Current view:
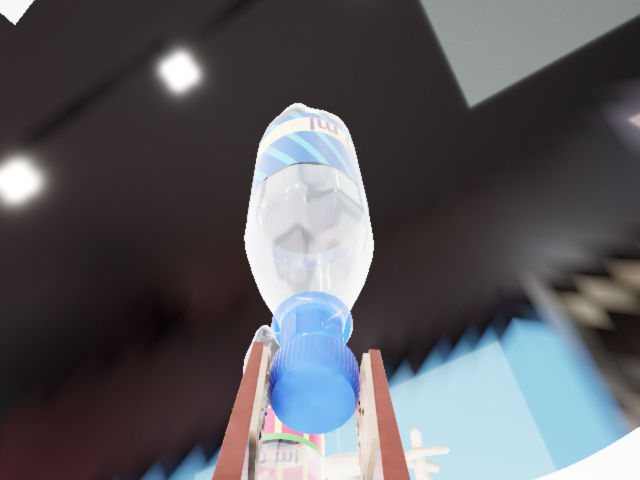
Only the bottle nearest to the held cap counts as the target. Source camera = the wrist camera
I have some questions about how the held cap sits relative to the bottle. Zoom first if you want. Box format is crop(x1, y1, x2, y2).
crop(240, 290, 390, 440)
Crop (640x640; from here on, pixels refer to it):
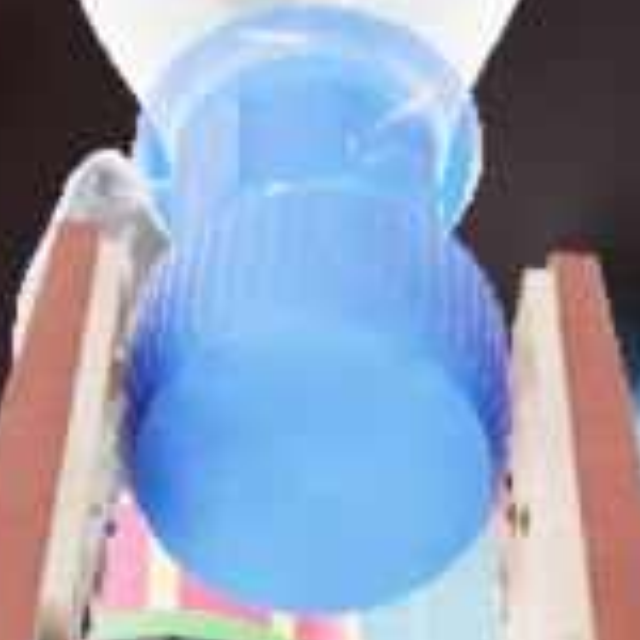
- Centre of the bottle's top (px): (312,274)
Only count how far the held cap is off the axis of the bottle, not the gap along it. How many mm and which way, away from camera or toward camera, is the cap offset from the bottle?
3 mm toward the camera.
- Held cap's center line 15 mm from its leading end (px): (313,467)
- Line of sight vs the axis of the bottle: 41°
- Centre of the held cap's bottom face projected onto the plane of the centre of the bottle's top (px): (314,247)
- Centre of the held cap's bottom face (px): (318,346)
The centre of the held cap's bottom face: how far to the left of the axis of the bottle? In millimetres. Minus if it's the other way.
0
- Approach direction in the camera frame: [-0.03, -0.50, 0.86]
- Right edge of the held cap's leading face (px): (505,344)
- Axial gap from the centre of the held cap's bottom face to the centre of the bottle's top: 12 mm
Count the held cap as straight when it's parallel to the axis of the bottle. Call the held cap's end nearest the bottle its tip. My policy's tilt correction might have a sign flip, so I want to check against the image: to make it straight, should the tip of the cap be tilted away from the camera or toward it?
The tip should be tilted toward the camera.
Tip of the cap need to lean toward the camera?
Yes
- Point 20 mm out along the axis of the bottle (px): (318,445)
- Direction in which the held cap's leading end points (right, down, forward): [0.02, -0.40, 0.92]
